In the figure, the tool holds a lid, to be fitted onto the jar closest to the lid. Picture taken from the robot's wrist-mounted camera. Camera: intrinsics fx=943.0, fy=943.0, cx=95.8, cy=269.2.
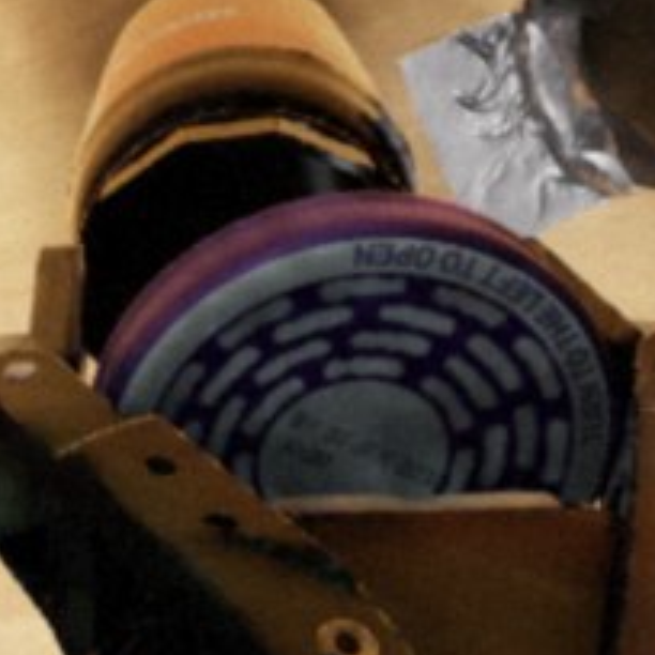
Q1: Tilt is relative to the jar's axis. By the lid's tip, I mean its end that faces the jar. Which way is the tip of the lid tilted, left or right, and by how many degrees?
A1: Left, 7 degrees

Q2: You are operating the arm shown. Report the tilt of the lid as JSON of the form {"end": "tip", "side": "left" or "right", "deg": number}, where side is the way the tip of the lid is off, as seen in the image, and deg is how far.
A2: {"end": "tip", "side": "left", "deg": 7}

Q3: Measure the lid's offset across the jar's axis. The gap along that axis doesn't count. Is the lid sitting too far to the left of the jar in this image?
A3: No
